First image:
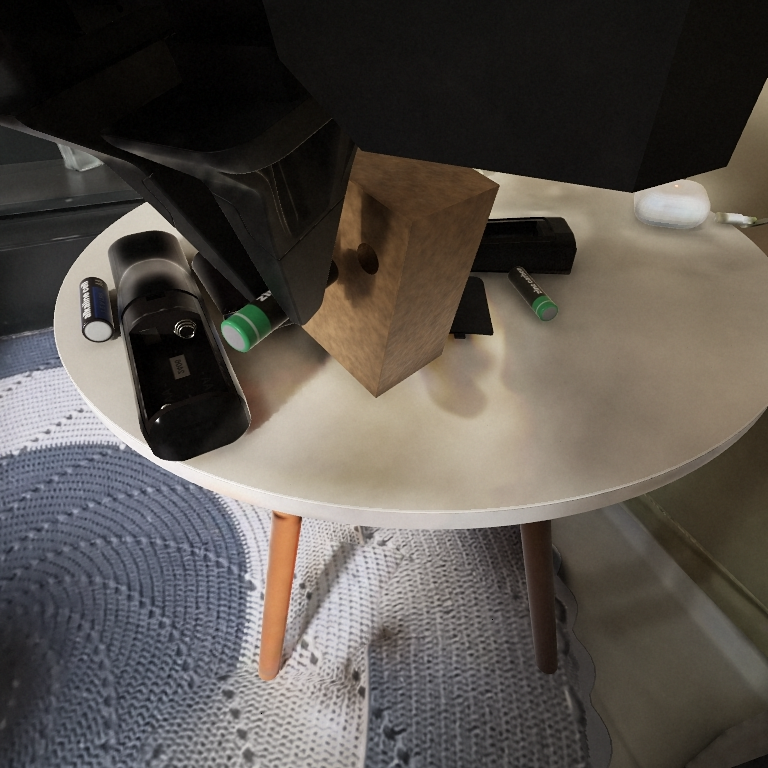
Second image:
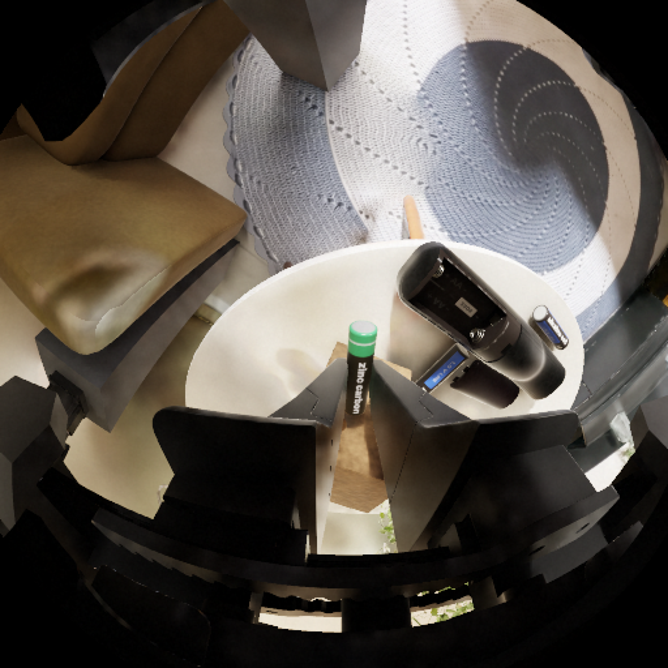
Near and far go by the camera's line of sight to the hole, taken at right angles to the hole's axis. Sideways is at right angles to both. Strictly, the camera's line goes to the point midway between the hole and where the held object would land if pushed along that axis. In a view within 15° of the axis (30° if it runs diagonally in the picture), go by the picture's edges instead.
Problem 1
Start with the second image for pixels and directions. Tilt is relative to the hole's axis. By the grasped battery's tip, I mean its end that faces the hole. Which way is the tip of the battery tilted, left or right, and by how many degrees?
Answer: Right, 14 degrees
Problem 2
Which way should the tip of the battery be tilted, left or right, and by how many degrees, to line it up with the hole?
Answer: Left, 14 degrees
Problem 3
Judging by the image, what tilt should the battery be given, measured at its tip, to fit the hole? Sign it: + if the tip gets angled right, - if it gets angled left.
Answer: -14°
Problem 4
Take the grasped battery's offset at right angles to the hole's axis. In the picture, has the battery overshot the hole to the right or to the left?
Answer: It has overshot to the right.
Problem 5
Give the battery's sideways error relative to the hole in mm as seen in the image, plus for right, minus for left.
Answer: +4.6 mm
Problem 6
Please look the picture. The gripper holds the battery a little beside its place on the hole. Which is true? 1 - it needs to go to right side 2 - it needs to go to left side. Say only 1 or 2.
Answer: 2
